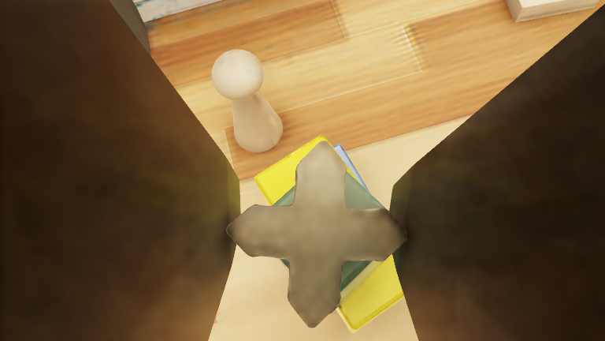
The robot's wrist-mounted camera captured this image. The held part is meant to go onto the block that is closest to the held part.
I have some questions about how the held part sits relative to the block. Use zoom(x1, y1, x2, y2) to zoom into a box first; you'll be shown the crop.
zoom(220, 51, 510, 341)
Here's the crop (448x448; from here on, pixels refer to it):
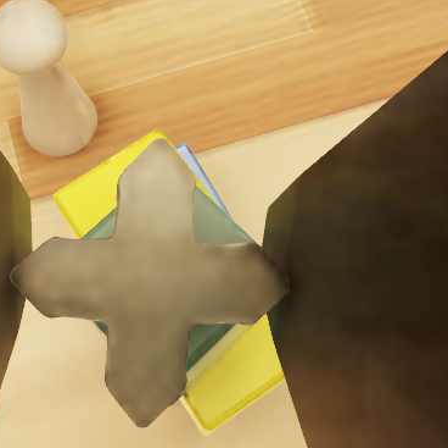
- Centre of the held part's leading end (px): (142, 275)
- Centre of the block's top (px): (165, 269)
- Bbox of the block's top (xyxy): [44, 156, 289, 396]
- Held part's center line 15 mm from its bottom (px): (147, 277)
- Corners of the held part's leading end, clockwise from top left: (27, 272), (149, 161), (257, 277), (135, 392)
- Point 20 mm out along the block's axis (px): (161, 234)
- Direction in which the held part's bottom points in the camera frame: [-0.02, 0.10, 0.99]
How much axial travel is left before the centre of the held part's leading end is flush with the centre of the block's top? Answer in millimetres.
Can't tell exactly from nearly end-on: roughly 9 to 22 mm. A look from the side would help.
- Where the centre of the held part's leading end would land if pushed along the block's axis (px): (147, 293)
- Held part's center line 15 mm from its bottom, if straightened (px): (136, 247)
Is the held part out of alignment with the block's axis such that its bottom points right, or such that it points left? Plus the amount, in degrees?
5 degrees left
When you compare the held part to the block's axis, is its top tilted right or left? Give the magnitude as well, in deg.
5 degrees right
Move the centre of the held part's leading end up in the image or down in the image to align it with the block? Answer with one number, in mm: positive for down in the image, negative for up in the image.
-4.0
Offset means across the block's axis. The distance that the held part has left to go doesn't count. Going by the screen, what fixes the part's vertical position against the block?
Bring it higher
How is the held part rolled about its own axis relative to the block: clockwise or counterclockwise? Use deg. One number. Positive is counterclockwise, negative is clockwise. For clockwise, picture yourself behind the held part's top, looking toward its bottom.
-1
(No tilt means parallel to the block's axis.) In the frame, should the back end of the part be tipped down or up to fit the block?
up
